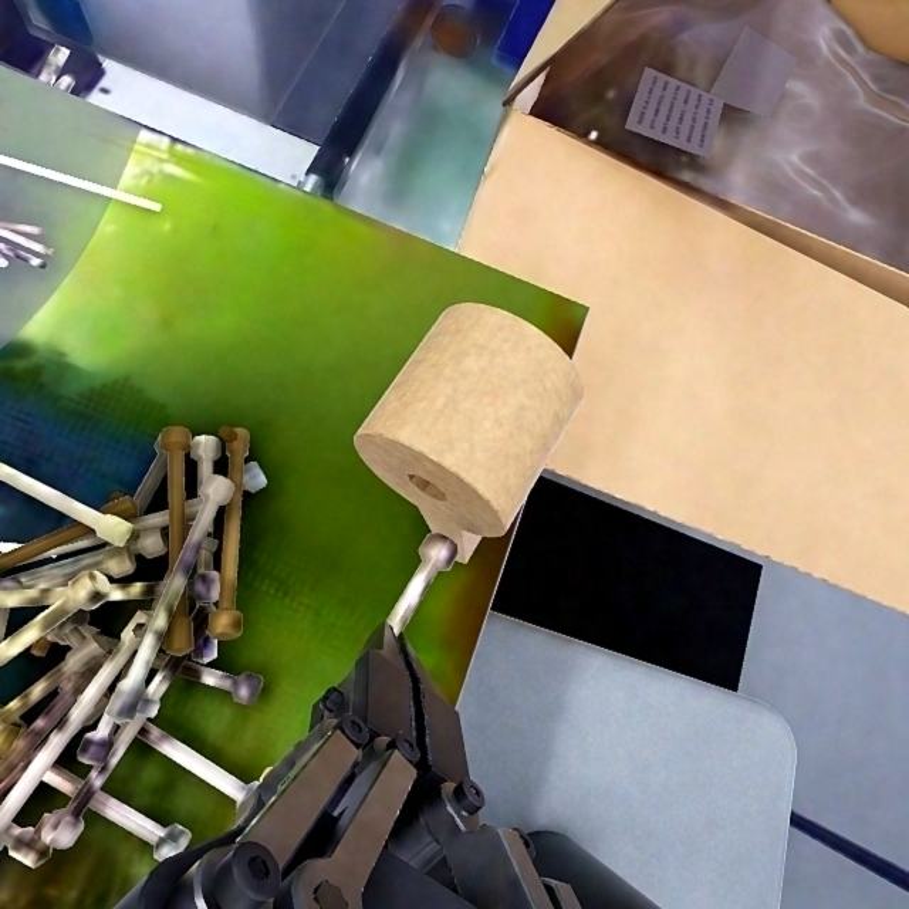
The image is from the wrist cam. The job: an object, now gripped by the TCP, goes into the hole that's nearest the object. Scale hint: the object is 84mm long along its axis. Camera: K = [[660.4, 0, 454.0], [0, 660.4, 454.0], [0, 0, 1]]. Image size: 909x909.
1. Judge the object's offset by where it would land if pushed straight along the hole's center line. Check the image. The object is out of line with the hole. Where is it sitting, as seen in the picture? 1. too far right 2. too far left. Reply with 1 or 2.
1
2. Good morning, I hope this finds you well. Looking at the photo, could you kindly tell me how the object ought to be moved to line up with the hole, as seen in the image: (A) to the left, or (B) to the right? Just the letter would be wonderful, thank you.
A
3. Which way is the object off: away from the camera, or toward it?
toward
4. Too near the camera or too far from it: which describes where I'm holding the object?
Too near the camera.
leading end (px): (445, 540)
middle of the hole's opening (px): (427, 488)
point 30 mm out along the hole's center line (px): (374, 569)
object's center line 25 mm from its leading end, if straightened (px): (400, 612)
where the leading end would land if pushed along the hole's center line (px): (465, 508)
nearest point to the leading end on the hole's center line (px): (407, 519)
